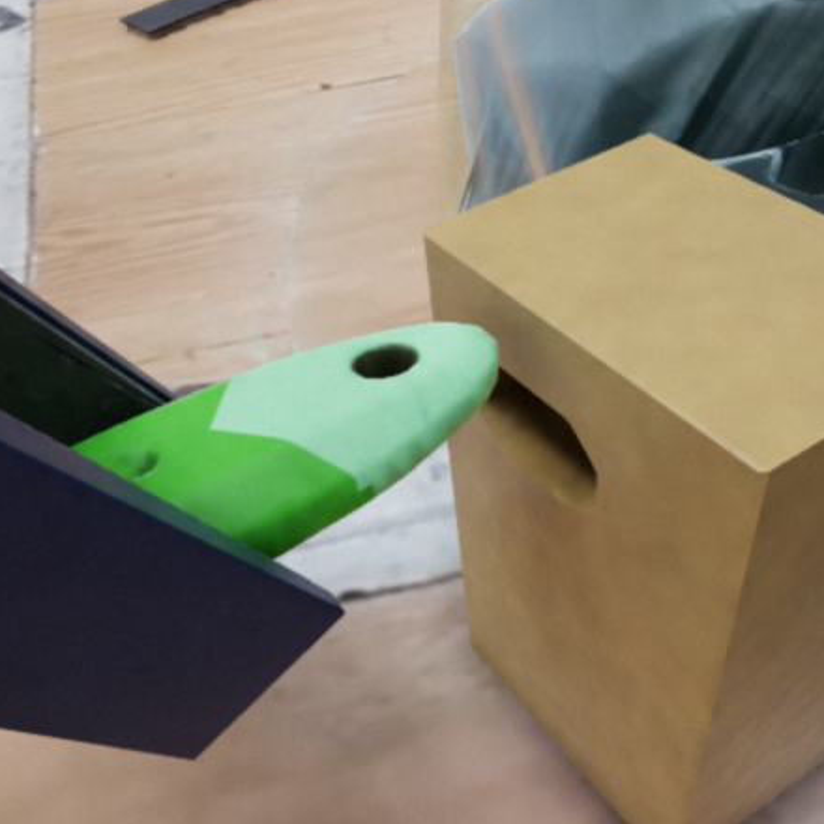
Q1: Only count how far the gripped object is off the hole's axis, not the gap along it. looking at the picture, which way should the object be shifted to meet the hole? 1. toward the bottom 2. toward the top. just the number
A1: 1
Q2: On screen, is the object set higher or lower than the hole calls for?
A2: higher
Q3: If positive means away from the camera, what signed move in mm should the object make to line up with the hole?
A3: +10.0 mm
